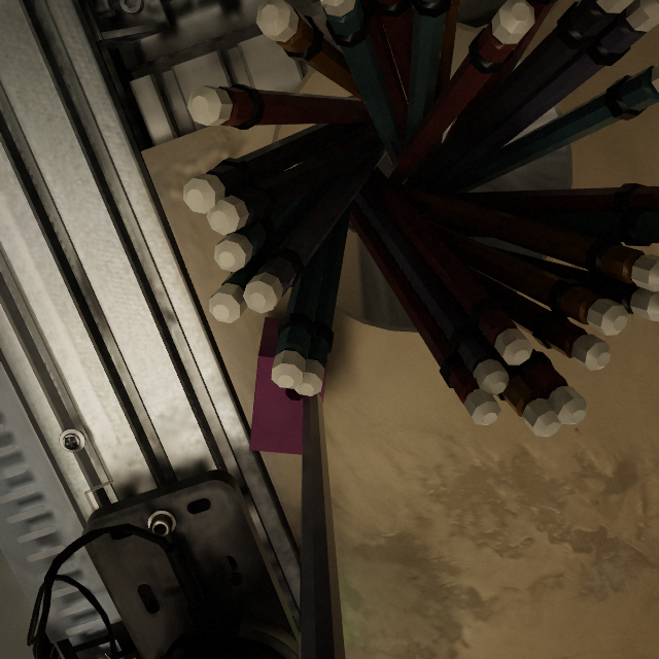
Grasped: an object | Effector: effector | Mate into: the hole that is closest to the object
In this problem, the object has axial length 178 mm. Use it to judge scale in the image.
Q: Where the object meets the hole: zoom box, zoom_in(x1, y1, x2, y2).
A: zoom_in(220, 350, 340, 470)
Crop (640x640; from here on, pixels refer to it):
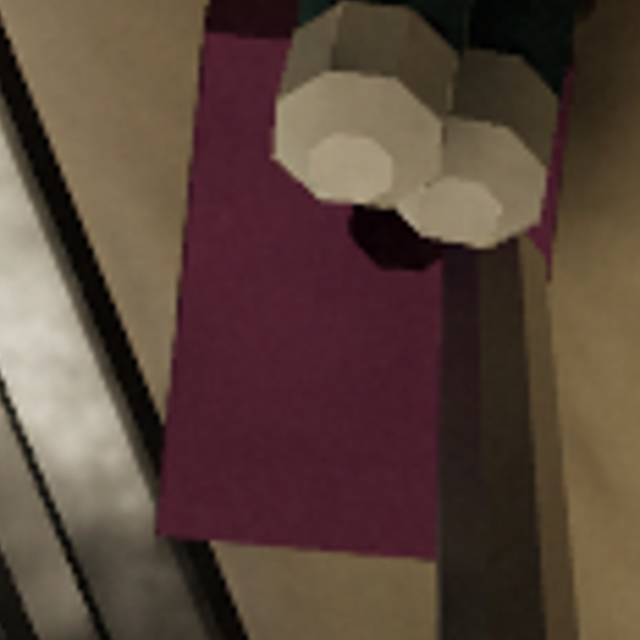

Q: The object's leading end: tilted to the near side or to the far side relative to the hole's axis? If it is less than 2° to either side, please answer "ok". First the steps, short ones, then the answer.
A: Leading end at (492, 269)
50 mm back along its center line: (501, 522)
If it were straight, that would be at (510, 609)
The difference has a component of 85.4 px to the near side
At about 17.32 px/mm, that's 85.4 / 17.32 = 4.9 mm
Its rear end leans asin(4.9 / 50) = 6° that way, so its leading end points to the far side
Answer: Far side

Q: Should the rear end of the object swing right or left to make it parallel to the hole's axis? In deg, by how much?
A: 0°

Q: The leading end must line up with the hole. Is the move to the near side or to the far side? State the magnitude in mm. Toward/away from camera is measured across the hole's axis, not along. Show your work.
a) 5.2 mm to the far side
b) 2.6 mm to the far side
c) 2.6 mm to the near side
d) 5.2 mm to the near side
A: Leading end at (492, 269), hole at (405, 218)
Gap along the axis ≈ 17.0 mm
Pushed straight in, it lands at (487, 181)
Its miss has a component of 34.5 px to the near side
Scale that way ≈ 13.47 px/mm
Offset = 34.5 / 13.47 = 2.6 mm
Answer: b
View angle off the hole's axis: 20°
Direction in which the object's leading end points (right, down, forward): [-0.03, -0.17, 0.98]
